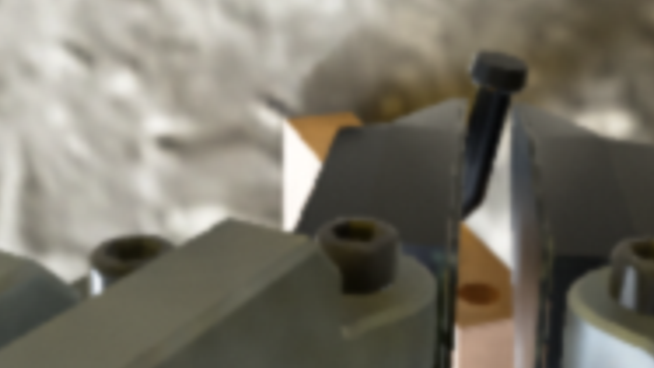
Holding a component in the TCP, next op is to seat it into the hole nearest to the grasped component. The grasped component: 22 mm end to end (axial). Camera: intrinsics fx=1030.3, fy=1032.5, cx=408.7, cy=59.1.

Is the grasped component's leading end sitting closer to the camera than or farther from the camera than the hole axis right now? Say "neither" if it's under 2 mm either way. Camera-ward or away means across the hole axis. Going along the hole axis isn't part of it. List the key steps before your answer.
Leading end at x=461, y=219, hole at x=478, y=293
Gap along the axis ≈ 4.9 mm
Pushed straight in, it lands at x=459, y=253
Its miss has a component of 39.0 px farther from the camera
Scale that way ≈ 3.82 px/mm
Offset = 39.0 / 3.82 = 10.2 mm
Final answer: farther
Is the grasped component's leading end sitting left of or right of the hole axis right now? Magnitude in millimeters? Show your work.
Leading end at x=461, y=219, hole at x=478, y=293
Gap along the axis ≈ 4.9 mm
Pushed straight in, it lands at x=459, y=253
Its miss has a component of 20.7 px left
Scale that way ≈ 7.97 px/mm
Offset = 20.7 / 7.97 = 2.6 mm
Final answer: left, 2.6 mm
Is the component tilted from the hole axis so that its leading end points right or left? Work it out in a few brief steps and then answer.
Leading end at x=461, y=219
20 mm back along its center line: x=498, y=75
If it were straight, that would be at x=467, y=71
The difference has a component of 30.7 px right
At about 8.11 px/mm, that's 30.7 / 8.11 = 3.8 mm
Its rear end leans asin(3.8 / 20) = 11° that way, so its leading end points left
Final answer: left
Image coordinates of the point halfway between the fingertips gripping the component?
x=488, y=123
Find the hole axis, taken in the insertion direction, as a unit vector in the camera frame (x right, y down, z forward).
[-0.03, 0.96, 0.28]
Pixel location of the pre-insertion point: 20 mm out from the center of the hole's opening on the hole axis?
x=486, y=138
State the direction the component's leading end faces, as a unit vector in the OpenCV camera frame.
[-0.21, 0.93, 0.30]
